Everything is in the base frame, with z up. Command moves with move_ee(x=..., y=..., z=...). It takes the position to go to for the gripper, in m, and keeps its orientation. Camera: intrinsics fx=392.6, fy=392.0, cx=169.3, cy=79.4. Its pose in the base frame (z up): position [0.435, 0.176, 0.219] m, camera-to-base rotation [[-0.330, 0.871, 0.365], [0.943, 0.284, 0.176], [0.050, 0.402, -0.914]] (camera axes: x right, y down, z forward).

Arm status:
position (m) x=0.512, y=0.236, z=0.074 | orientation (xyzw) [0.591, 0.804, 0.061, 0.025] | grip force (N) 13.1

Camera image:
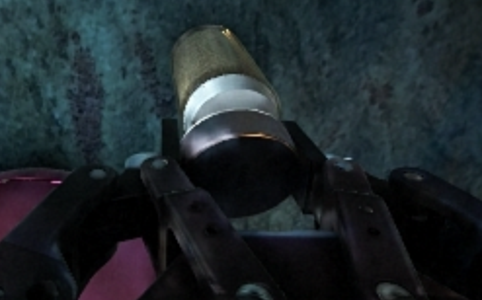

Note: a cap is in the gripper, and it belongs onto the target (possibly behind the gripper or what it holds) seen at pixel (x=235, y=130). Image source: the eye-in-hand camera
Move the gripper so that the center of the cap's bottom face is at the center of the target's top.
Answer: move_ee(x=0.507, y=0.237, z=0.065)
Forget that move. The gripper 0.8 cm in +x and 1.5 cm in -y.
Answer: move_ee(x=0.520, y=0.221, z=0.074)
